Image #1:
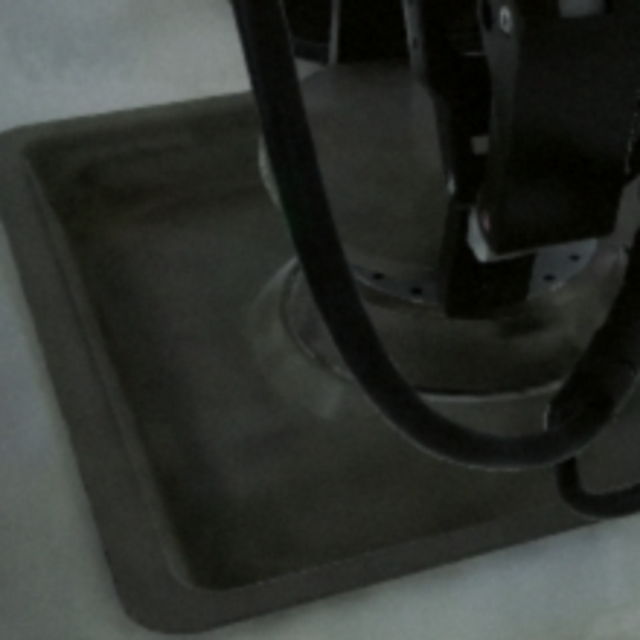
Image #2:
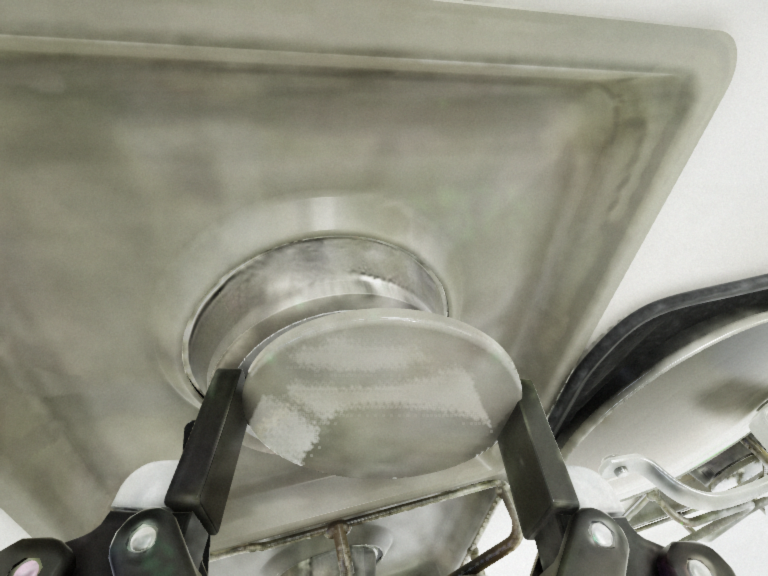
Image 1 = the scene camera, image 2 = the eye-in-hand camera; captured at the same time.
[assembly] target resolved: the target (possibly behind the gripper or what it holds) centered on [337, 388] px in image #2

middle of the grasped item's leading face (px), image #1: [423, 168]
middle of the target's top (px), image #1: [467, 232]
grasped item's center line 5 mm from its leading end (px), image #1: [425, 153]
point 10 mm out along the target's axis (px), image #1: [466, 198]
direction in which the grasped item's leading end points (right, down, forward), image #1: [-0.21, 0.61, 0.76]
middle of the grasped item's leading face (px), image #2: [382, 404]
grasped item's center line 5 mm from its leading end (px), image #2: [382, 419]
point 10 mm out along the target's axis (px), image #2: [343, 413]
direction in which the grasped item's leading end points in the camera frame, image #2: [-0.02, -0.65, 0.76]
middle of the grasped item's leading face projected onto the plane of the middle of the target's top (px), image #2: [370, 368]
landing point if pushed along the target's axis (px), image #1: [425, 218]

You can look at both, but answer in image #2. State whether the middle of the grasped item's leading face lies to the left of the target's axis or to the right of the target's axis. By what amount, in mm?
right, 12 mm

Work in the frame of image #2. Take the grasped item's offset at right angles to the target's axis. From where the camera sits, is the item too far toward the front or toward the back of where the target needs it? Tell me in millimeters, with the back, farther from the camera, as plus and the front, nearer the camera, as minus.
-5 mm

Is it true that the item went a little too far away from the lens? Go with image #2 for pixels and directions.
No

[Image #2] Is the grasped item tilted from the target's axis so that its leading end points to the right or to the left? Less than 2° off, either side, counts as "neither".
right

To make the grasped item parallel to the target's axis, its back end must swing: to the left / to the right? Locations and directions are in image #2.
right

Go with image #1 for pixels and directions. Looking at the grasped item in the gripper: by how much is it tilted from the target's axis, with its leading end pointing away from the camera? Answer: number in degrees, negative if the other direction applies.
13

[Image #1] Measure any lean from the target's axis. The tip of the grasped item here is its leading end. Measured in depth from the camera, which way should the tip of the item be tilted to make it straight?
Toward the camera

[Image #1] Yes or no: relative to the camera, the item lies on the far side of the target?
Yes

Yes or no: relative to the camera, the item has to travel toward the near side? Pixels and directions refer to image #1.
Yes
